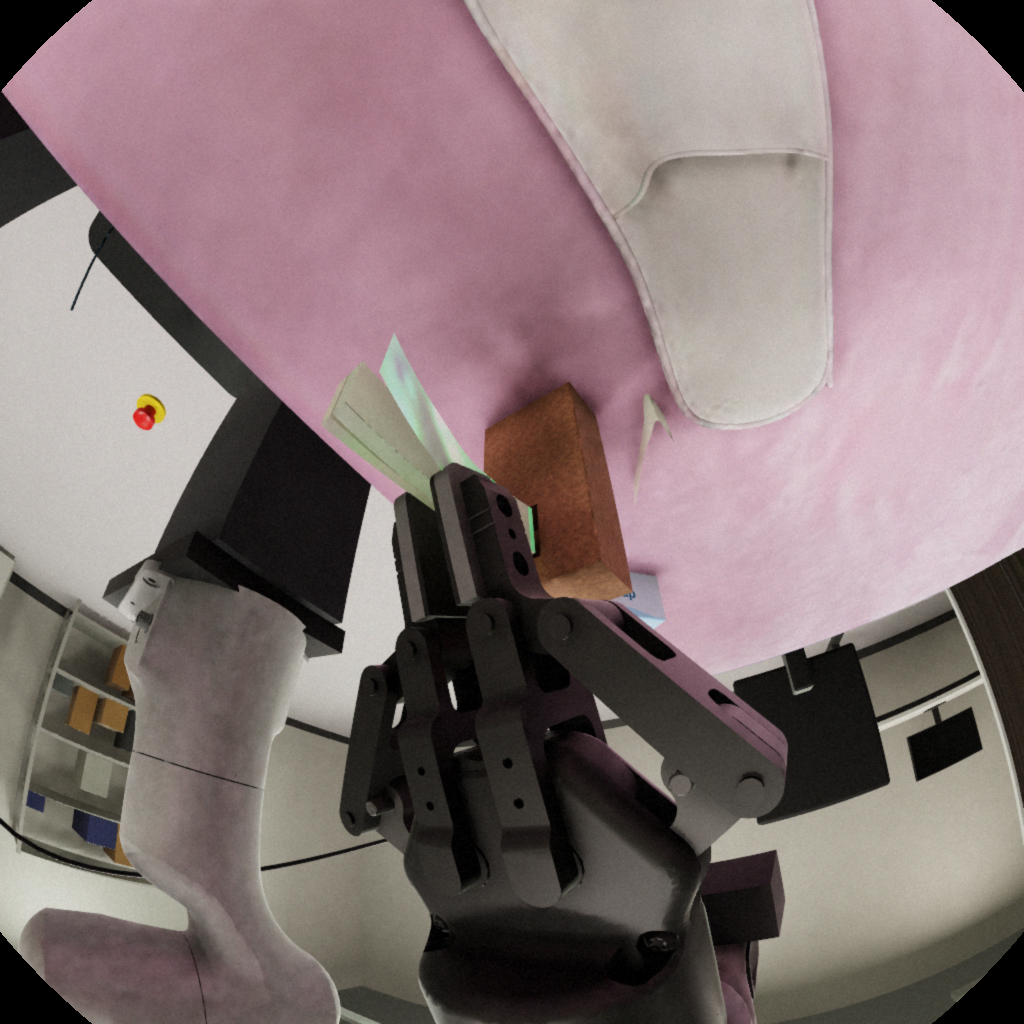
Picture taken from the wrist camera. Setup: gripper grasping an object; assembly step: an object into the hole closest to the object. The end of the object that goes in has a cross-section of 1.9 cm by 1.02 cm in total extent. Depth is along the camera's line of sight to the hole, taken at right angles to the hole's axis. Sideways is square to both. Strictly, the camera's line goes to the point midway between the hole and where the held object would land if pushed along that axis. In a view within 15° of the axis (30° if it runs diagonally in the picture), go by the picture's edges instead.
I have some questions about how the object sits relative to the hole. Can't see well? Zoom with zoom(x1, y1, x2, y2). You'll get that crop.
zoom(360, 390, 610, 640)
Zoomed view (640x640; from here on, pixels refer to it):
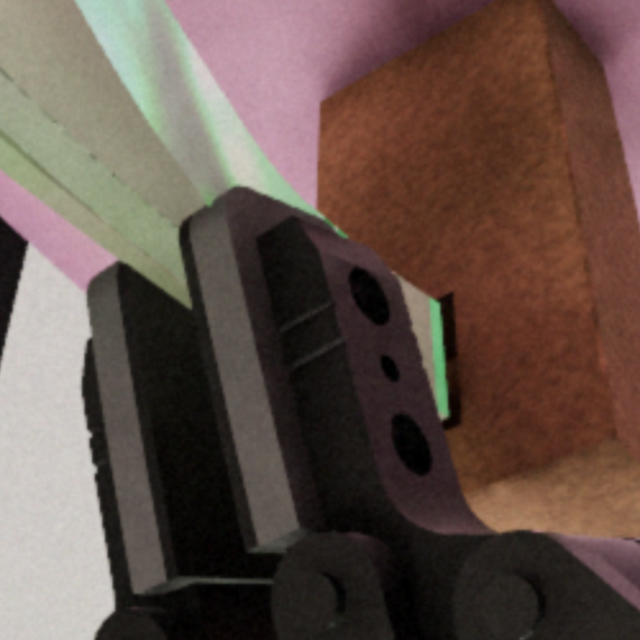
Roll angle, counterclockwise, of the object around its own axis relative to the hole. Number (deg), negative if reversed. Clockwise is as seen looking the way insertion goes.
2
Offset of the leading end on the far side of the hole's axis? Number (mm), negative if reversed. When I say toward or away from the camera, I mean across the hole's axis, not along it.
-3
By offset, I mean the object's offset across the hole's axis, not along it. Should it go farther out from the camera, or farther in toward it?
Farther out from the camera, 3 mm.
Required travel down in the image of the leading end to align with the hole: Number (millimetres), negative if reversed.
0
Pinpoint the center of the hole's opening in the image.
(416, 373)
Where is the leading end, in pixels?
(414, 372)
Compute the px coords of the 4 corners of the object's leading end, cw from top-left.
(383, 332), (440, 303), (449, 417), (388, 445)
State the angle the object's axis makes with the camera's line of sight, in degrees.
49
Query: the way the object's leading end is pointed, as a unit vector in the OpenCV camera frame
[0.60, 0.51, 0.62]
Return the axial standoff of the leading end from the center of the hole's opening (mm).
3
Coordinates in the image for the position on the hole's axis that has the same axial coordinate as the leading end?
(404, 363)
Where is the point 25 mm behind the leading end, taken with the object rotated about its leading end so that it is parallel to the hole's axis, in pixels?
(292, 273)
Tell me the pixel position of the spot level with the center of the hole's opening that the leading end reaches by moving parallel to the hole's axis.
(427, 382)
